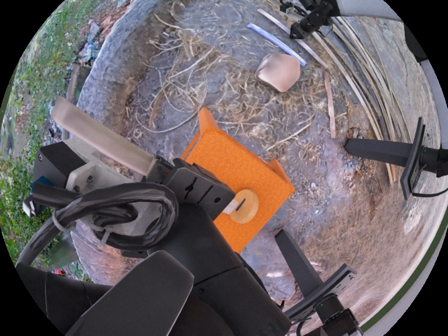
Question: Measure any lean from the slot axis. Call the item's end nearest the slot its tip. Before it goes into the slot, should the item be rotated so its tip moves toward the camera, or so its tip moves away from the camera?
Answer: It should be rotated so its tip moves toward the camera.
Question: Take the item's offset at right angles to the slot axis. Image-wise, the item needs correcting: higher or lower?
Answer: Higher
